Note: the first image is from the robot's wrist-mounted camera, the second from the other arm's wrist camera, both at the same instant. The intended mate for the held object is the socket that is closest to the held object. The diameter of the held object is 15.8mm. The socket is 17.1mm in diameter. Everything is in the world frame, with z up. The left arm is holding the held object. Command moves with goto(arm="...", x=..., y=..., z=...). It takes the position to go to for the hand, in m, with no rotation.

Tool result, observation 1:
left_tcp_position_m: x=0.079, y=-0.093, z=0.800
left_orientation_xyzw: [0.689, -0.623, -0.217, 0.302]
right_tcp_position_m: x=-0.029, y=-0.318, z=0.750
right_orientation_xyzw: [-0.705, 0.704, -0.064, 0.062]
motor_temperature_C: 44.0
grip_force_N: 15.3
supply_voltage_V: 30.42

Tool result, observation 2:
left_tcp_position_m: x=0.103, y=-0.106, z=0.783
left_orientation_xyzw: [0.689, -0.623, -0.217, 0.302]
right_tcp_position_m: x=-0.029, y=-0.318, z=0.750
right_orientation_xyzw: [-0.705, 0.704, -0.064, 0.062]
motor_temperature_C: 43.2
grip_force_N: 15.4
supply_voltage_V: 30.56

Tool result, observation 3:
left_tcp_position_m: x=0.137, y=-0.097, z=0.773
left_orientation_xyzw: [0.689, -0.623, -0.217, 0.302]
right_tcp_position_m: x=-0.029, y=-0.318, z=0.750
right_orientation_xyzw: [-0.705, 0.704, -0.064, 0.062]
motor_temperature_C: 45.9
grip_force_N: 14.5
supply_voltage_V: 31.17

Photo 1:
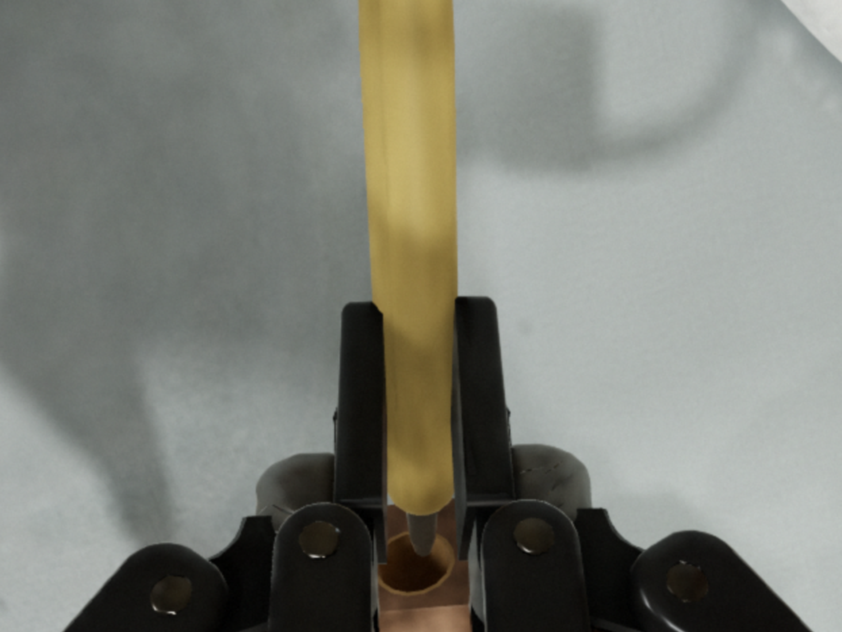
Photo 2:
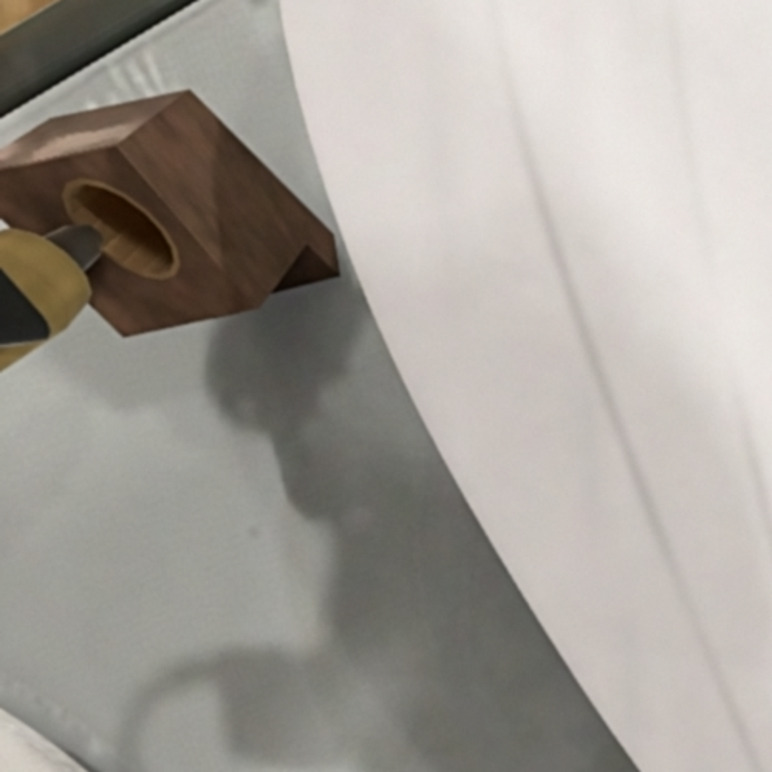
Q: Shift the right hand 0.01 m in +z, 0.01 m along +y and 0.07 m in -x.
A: goto(arm="right", x=-0.099, y=-0.308, z=0.760)
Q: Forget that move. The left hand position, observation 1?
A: x=0.079, y=-0.093, z=0.800
